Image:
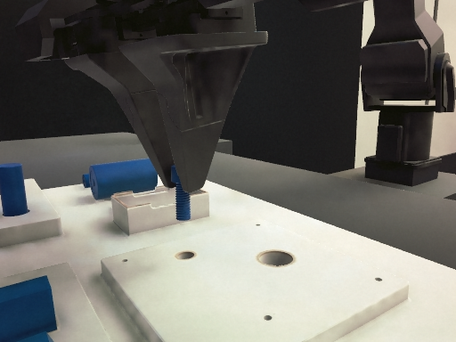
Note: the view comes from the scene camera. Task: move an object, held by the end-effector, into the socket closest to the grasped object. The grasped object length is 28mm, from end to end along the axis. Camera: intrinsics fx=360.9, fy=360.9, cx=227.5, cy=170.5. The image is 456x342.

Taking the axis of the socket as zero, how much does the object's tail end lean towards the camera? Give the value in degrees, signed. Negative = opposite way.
-2
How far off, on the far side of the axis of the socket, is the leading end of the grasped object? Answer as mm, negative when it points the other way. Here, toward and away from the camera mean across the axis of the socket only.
-5
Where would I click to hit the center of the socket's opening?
(185, 255)
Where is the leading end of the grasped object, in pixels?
(183, 218)
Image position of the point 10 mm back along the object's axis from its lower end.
(183, 200)
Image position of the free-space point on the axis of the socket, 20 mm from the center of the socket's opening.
(184, 220)
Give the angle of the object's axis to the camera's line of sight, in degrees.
73
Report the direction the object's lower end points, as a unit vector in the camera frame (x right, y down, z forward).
[-0.01, 0.99, 0.17]
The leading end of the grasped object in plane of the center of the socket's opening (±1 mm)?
no
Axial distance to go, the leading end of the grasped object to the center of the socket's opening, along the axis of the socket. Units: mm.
23 mm
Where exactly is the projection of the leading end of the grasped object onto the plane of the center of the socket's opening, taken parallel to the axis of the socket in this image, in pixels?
(185, 259)
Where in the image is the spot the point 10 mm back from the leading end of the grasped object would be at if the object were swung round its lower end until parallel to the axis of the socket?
(182, 200)
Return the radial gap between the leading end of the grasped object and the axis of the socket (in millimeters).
5
